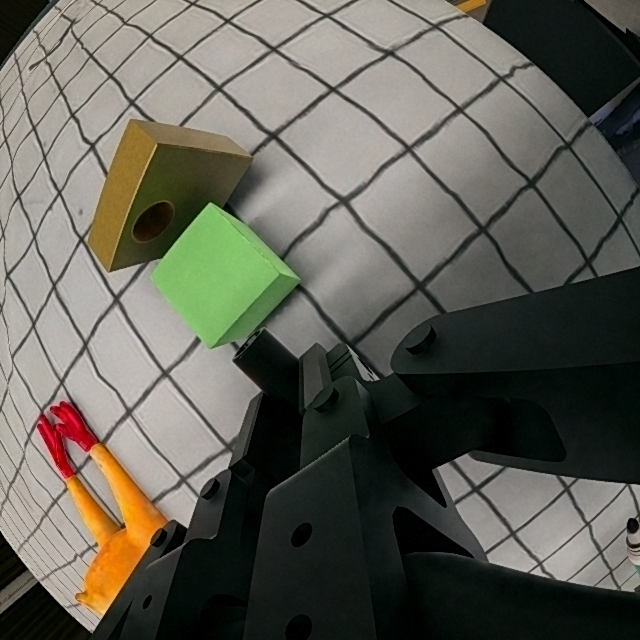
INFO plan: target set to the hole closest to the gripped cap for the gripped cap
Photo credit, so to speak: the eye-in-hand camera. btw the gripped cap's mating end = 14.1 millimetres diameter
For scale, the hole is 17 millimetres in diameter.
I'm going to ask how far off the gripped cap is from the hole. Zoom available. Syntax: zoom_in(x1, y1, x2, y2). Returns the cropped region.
zoom_in(60, 150, 330, 420)
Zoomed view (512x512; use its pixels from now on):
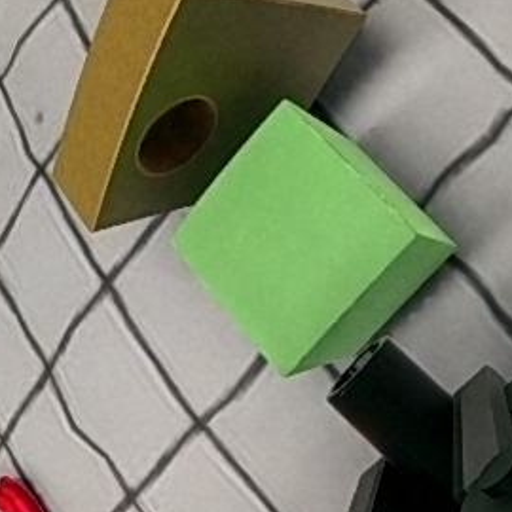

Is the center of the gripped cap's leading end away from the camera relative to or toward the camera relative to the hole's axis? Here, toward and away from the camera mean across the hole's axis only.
Toward

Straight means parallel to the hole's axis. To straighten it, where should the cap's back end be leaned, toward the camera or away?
It should be leaned toward the camera.

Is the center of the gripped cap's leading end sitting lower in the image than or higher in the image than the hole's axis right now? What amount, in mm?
Lower, 4 mm

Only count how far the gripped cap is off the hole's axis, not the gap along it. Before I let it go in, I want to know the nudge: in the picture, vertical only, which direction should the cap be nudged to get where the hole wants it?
Up
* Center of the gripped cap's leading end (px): x=355, y=366
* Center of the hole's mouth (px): x=177, y=137
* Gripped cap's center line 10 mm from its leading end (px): x=402, y=411
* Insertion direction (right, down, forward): [-0.71, -0.70, 0.04]
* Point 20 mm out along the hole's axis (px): x=240, y=207
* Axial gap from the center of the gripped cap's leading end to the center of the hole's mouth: 54 mm
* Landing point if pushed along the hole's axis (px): x=152, y=141
